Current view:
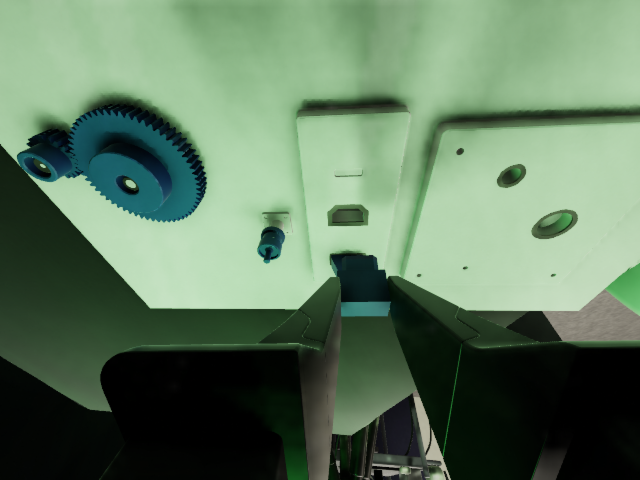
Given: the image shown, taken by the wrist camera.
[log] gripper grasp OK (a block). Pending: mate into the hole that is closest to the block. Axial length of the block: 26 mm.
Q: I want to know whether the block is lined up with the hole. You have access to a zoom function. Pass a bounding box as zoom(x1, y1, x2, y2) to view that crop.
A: zoom(250, 170, 430, 350)
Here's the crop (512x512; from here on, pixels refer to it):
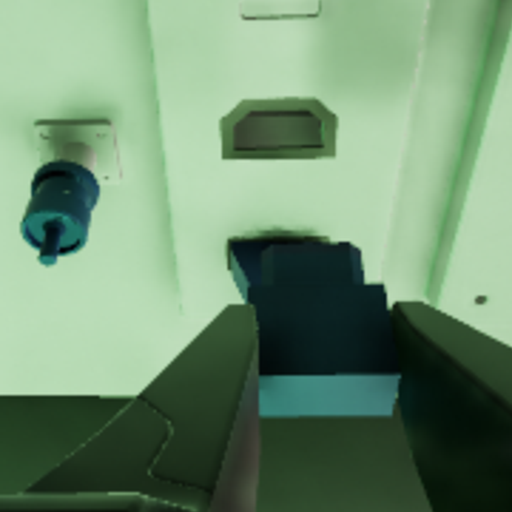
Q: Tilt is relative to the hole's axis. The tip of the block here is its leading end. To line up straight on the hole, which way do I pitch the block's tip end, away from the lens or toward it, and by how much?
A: Away from the lens, 3°
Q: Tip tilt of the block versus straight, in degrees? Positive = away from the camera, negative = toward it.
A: -3°
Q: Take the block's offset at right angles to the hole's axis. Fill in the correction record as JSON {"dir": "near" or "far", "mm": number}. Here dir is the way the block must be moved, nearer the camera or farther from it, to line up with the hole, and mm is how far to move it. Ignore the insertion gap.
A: {"dir": "near", "mm": 2.6}
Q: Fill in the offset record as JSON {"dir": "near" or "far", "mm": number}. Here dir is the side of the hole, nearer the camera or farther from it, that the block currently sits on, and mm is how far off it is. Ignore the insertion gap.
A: {"dir": "far", "mm": 2.6}
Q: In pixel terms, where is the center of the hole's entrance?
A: (278, 130)
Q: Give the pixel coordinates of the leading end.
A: (310, 257)
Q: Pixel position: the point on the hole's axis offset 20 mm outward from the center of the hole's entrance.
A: (283, 196)
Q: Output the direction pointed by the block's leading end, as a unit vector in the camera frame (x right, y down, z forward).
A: [0.04, -0.72, 0.70]
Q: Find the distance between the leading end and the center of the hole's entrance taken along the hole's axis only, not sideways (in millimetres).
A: 33.2 mm
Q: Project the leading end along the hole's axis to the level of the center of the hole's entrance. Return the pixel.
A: (298, 138)
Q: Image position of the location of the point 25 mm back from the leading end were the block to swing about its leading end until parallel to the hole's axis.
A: (323, 384)
